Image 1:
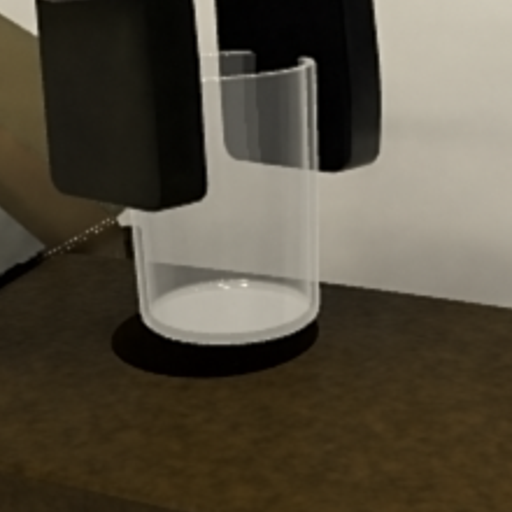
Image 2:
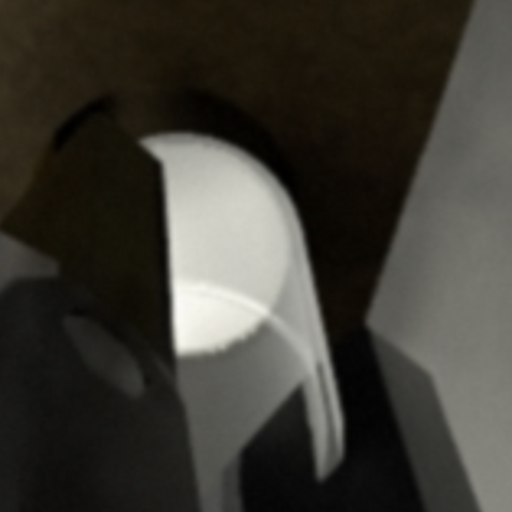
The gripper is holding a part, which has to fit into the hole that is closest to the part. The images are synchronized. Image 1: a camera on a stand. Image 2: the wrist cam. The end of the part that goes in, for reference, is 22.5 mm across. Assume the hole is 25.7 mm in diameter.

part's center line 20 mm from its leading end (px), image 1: [221, 156]
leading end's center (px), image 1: [230, 314]
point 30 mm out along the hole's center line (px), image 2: [135, 386]
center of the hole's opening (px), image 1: [214, 332]
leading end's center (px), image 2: [181, 247]
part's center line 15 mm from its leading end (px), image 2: [180, 326]
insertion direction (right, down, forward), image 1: [0.11, 0.86, 0.50]
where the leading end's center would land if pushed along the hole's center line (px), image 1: [231, 327]
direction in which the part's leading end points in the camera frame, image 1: [0.09, 0.89, 0.45]

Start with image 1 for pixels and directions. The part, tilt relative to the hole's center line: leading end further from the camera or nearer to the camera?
nearer

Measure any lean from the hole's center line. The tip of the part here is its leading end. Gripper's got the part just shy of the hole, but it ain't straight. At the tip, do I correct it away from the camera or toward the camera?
Away

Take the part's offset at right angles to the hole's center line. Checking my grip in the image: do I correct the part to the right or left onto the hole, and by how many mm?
Left, 2.1 mm

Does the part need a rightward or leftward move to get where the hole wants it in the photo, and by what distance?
Leftward, 2.1 mm

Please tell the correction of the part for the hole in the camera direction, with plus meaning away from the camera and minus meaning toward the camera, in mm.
-1.3 mm

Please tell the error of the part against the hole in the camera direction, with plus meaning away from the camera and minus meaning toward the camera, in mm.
+1.3 mm
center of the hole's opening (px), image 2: [163, 220]
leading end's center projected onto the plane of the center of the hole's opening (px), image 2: [182, 239]
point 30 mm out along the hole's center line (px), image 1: [195, 93]

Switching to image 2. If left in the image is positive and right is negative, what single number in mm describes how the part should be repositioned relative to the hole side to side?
+2.0 mm
